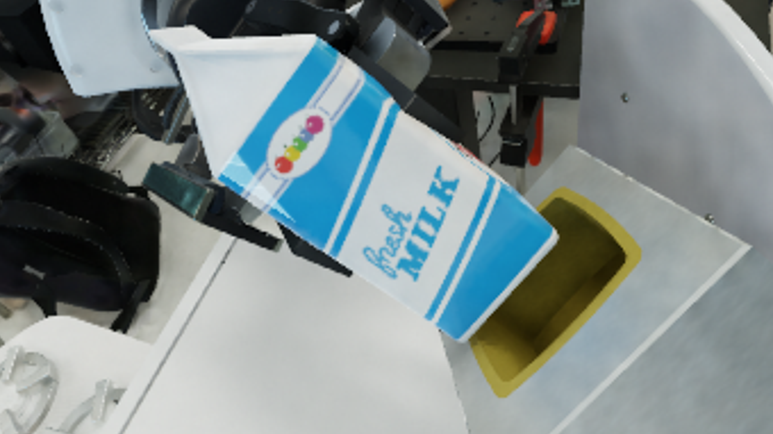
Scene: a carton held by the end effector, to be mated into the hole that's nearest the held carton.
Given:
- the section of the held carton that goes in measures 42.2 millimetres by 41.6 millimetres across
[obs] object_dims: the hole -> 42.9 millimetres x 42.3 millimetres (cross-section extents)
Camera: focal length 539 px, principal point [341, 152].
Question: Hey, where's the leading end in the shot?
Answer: [489, 260]
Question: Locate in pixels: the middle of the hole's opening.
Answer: [533, 279]
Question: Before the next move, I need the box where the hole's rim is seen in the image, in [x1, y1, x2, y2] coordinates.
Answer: [460, 189, 639, 395]
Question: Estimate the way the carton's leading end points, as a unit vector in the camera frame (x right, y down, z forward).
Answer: [0.79, 0.58, 0.19]
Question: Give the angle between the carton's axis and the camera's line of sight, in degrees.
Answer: 60°
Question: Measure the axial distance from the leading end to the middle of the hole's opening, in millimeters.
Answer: 2.4 mm
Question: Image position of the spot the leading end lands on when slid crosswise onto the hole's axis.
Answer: [526, 274]
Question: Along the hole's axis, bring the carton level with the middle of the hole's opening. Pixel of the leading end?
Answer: [495, 264]
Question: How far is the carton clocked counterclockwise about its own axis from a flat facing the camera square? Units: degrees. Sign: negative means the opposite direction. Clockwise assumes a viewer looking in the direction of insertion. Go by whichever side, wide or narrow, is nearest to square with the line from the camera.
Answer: -10
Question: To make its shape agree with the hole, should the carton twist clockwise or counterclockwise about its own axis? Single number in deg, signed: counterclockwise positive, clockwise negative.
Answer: -2
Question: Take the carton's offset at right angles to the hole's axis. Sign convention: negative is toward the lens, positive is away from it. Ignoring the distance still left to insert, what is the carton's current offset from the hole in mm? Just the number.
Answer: 19.9
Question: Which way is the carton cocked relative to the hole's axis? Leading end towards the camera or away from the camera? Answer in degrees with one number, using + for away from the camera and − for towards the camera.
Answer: 3
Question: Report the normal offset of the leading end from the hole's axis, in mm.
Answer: 20.1 mm
